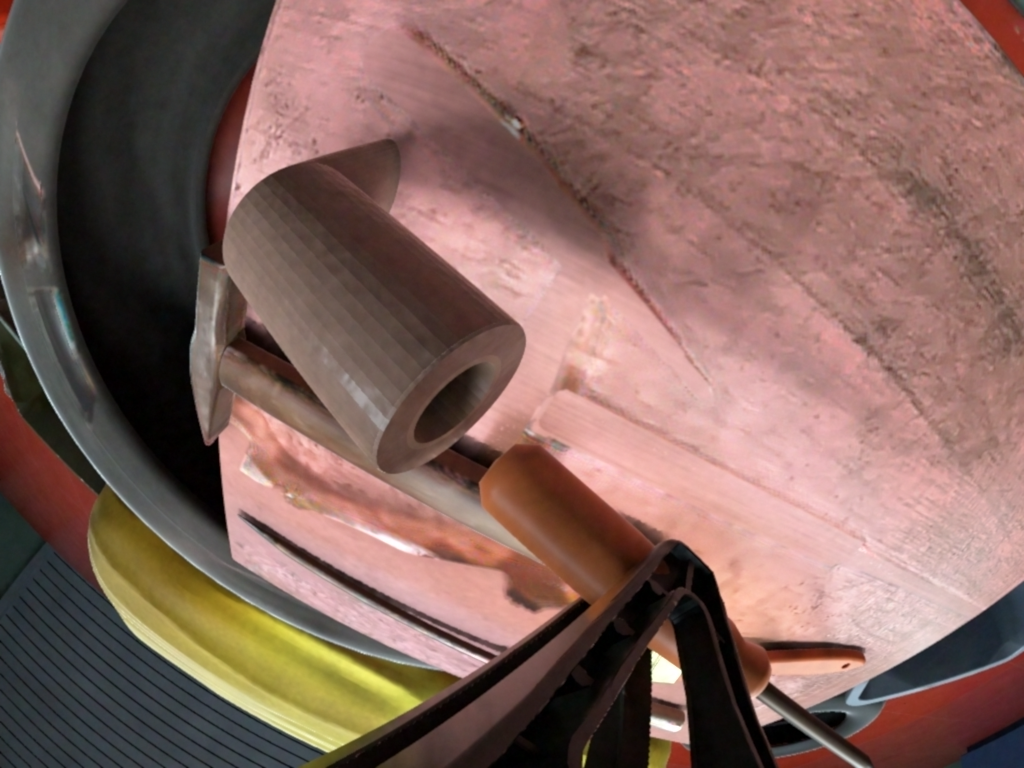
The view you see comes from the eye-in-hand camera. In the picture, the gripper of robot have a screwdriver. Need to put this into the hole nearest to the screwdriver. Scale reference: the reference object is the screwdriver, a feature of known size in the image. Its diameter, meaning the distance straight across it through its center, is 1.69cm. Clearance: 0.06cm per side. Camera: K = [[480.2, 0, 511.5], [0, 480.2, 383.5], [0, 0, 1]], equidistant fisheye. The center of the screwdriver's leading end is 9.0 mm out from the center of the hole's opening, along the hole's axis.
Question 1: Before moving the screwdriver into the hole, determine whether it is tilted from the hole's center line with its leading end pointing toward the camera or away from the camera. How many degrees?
toward, 13°
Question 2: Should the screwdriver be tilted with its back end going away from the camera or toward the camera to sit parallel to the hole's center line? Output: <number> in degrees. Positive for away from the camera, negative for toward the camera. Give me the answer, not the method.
-13
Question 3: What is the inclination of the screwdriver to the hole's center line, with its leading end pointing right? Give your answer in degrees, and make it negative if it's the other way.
-2
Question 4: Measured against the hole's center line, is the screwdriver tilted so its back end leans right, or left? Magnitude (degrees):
right, 2°
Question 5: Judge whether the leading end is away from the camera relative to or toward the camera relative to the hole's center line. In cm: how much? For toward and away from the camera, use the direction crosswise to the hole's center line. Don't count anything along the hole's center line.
away, 1.3 cm
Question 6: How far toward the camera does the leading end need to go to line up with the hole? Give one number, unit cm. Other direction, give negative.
1.3
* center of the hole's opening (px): [455, 403]
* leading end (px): [494, 461]
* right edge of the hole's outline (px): [494, 365]
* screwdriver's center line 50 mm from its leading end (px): [677, 619]
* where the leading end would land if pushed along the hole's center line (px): [462, 428]
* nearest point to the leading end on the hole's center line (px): [492, 441]
